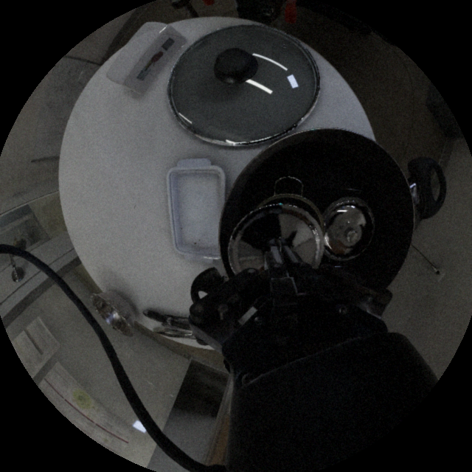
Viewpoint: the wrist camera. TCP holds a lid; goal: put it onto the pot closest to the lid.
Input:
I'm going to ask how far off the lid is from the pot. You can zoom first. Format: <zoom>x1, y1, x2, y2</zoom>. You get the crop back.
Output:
<zoom>190, 160, 370, 340</zoom>
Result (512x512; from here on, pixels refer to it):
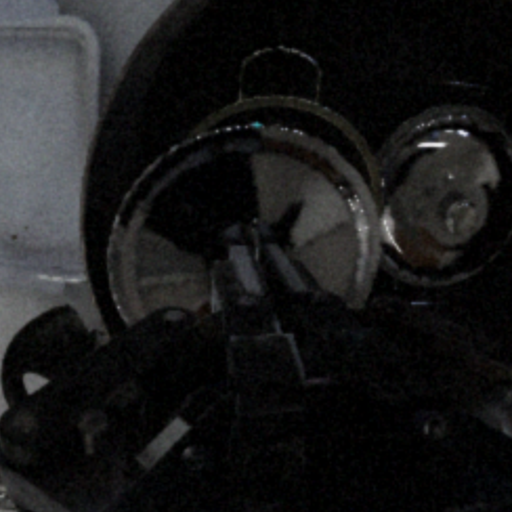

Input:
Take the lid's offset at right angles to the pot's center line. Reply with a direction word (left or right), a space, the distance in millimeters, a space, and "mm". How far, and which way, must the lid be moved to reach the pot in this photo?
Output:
right 12.0 mm

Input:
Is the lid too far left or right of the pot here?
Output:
left

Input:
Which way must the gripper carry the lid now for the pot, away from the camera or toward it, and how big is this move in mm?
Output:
Toward the camera, 1.6 mm.

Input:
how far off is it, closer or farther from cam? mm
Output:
farther, 1.6 mm

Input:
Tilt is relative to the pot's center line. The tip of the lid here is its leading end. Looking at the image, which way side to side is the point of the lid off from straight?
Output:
Left

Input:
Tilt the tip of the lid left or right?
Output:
Right

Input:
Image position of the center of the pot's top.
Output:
[273, 209]

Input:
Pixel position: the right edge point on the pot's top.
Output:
[383, 195]

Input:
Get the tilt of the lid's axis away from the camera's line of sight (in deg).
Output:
28

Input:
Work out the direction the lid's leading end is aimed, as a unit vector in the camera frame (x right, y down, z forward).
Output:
[0.05, -0.34, 0.94]

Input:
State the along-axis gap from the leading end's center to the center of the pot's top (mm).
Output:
41.3

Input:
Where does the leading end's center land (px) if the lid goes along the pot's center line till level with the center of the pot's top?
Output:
[246, 216]

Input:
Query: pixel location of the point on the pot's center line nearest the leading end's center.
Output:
[282, 255]
